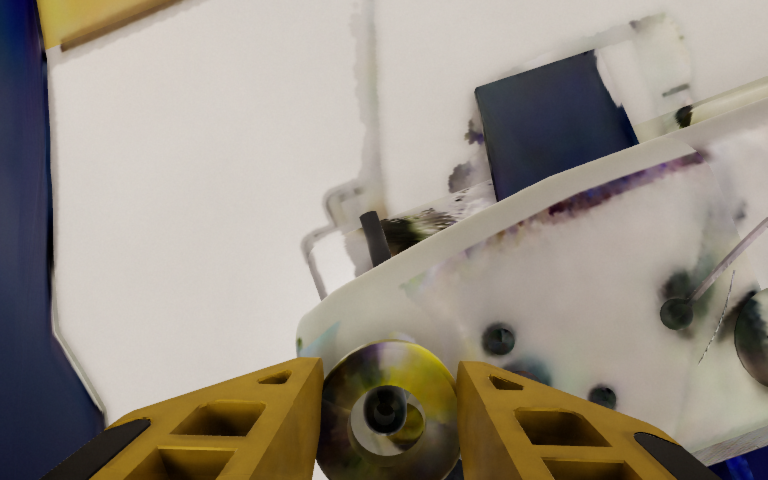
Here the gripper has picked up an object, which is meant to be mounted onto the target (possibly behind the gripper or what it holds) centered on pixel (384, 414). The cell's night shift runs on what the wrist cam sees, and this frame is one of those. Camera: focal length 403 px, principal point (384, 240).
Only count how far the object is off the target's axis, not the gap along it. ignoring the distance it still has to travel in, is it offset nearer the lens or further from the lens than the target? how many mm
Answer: nearer the lens, 1.6 mm
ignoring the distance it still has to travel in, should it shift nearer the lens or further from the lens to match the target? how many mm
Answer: further from the lens, 1.6 mm
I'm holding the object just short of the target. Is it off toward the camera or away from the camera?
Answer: It's off toward the camera.
